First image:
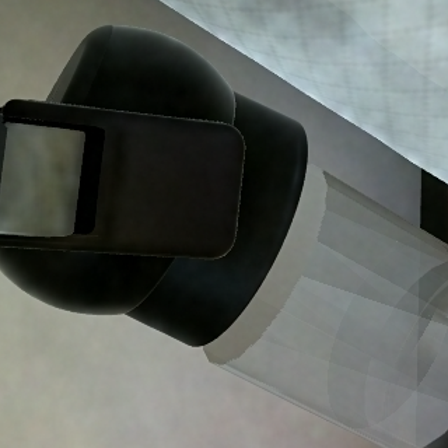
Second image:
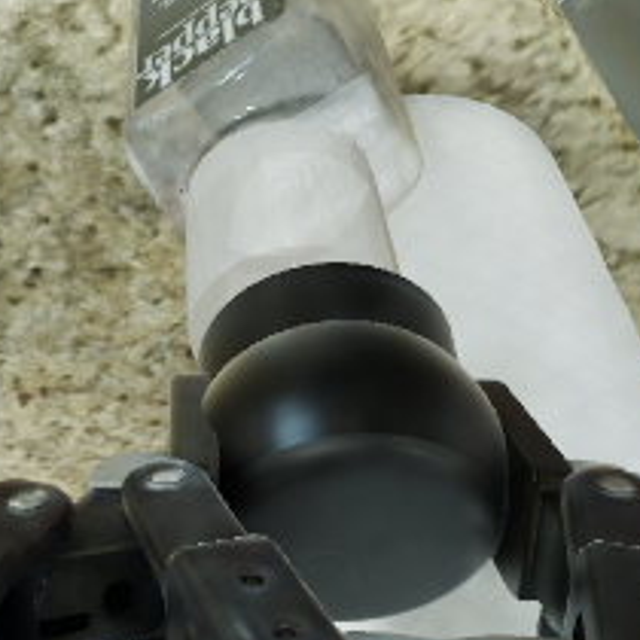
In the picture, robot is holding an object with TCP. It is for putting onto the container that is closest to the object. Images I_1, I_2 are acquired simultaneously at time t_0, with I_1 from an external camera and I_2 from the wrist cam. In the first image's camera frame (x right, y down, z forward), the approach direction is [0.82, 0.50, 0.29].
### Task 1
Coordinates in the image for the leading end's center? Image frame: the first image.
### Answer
(241,229)
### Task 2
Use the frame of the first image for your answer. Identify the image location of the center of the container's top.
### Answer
(261,260)
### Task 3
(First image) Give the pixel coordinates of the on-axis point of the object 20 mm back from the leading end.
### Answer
(150,186)
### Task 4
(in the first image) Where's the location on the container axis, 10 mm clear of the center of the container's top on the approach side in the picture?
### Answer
(217,236)
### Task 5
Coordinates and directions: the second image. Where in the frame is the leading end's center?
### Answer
(323,362)
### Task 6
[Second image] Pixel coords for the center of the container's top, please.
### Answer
(297,330)
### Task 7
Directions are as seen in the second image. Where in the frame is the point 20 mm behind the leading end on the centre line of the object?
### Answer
(336,440)
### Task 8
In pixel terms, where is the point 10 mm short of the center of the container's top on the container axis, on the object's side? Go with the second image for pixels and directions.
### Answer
(302,368)
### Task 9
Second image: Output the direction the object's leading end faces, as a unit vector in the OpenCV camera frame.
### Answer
[0.03, -0.65, 0.75]
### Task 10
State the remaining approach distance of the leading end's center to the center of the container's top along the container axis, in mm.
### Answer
4.9 mm
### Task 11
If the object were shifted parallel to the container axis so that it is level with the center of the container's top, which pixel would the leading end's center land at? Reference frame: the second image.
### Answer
(320,343)
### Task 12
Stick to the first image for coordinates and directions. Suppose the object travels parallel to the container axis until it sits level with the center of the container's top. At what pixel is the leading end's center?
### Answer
(262,241)
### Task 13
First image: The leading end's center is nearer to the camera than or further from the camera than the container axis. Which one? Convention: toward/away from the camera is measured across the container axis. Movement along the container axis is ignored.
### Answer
further
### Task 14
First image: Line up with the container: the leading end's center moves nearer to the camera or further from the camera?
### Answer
nearer
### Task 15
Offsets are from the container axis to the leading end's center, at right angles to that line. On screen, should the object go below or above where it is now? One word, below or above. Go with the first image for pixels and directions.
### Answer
below
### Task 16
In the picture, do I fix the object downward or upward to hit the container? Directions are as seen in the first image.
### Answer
Fix it downward in the picture.
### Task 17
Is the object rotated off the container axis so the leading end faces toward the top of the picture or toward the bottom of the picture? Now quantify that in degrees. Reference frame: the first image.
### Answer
3 degrees up
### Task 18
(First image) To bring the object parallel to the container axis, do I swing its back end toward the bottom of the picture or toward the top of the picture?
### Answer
up
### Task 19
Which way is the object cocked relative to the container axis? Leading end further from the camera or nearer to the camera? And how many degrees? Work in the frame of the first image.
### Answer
1 degree further
